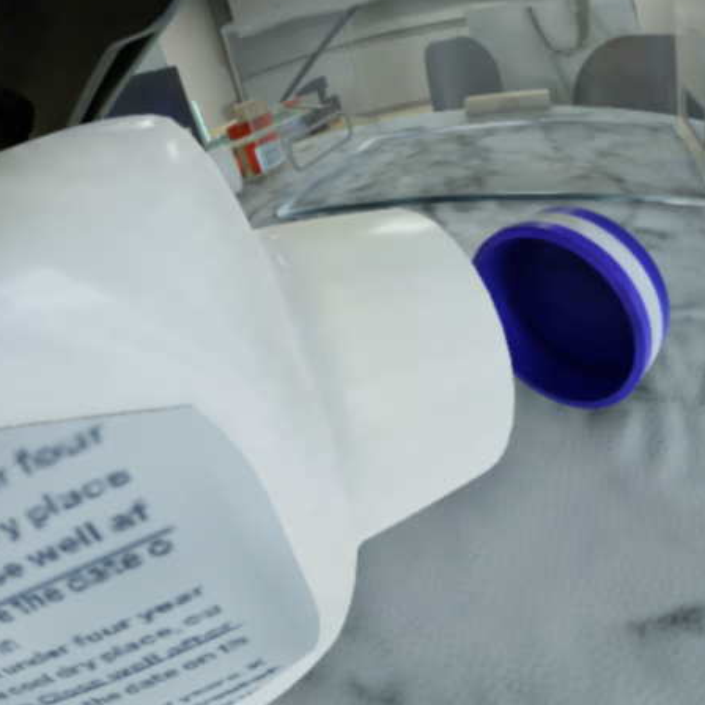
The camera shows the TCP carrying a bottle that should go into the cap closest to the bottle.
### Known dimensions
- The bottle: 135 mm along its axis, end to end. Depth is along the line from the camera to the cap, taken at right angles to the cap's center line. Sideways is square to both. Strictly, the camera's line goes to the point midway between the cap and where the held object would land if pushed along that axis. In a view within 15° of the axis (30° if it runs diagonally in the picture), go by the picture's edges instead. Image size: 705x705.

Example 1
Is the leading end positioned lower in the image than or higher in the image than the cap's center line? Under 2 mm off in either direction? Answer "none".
higher

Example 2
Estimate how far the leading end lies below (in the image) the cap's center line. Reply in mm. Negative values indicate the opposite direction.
-10

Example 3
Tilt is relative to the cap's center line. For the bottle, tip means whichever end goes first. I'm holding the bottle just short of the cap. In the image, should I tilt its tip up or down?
Up

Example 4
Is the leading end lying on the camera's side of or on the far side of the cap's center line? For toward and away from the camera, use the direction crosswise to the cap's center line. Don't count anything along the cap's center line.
camera's side

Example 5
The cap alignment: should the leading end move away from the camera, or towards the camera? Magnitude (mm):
away, 12 mm
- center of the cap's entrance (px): (549, 324)
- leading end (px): (416, 346)
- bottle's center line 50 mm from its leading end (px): (28, 496)
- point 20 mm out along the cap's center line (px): (482, 387)
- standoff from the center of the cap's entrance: 31 mm
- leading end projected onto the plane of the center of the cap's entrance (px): (548, 248)
